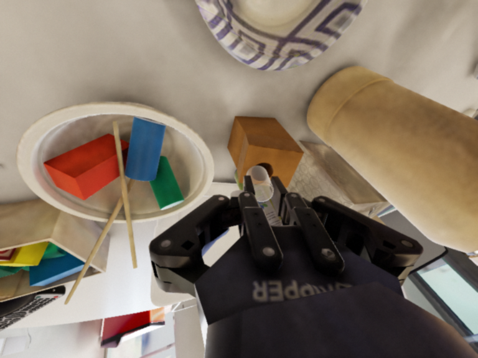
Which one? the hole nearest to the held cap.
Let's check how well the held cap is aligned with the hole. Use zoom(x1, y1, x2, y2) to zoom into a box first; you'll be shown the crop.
zoom(210, 130, 310, 230)
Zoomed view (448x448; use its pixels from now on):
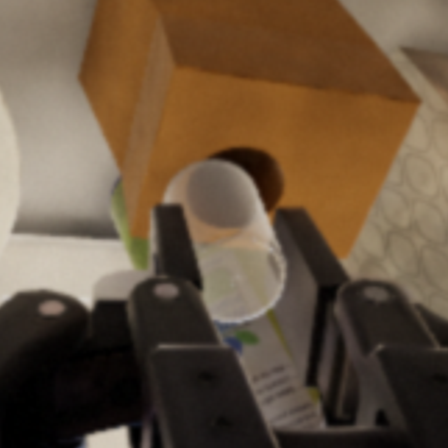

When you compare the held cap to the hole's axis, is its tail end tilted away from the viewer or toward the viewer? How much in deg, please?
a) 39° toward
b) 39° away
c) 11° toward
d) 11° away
c

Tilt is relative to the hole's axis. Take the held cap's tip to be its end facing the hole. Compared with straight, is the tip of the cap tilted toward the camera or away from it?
The tip is tilted 11° away from the camera.

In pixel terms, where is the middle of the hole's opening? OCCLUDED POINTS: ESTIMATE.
(235, 189)

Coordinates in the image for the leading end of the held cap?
(210, 203)

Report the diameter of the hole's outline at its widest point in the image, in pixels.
101

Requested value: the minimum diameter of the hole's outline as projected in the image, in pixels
79

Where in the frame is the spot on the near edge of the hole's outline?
(223, 150)

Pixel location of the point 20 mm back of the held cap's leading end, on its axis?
(222, 241)

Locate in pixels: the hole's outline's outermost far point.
(246, 226)

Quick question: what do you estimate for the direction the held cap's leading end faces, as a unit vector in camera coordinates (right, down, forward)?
[-0.05, -0.44, 0.90]

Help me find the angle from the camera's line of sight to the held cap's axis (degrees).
26

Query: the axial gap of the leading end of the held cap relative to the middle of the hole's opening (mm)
4.8

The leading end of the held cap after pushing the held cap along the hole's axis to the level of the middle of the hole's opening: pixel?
(206, 192)
